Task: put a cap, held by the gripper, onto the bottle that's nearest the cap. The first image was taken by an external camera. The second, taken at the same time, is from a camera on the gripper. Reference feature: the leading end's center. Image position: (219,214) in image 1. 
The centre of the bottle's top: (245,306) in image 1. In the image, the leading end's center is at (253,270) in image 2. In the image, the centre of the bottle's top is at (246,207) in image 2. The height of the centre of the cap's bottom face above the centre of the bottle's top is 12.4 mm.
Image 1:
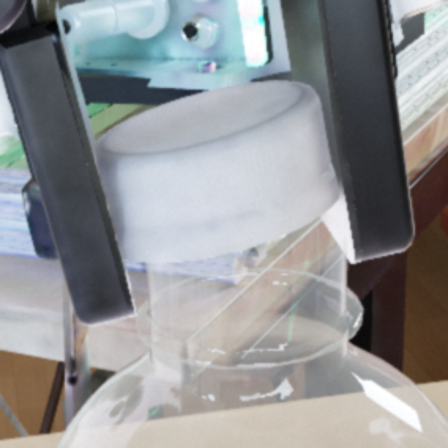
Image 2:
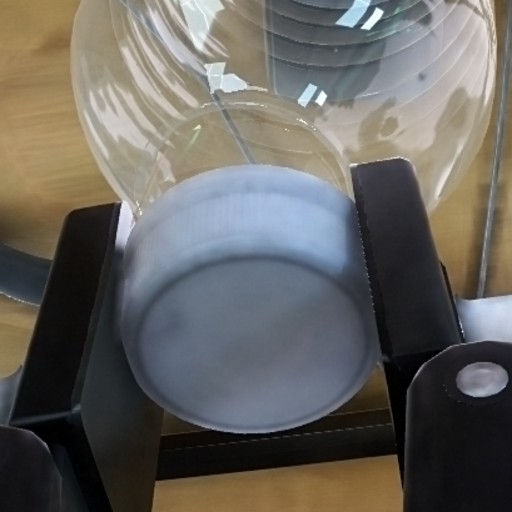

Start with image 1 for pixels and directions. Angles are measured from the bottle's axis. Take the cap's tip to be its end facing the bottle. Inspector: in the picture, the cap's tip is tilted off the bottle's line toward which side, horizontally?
Right
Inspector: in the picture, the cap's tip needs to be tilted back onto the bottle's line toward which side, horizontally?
Left
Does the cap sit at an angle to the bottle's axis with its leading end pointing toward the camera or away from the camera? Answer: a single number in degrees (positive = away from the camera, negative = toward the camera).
-2
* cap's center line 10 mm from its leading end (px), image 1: (202,135)
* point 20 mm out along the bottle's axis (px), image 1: (240,151)
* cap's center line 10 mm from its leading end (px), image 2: (254,332)
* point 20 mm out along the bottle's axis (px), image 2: (217,315)
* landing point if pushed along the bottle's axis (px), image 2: (268,207)
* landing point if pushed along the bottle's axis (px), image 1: (222,308)
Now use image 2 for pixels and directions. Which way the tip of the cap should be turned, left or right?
It should be turned to the right.
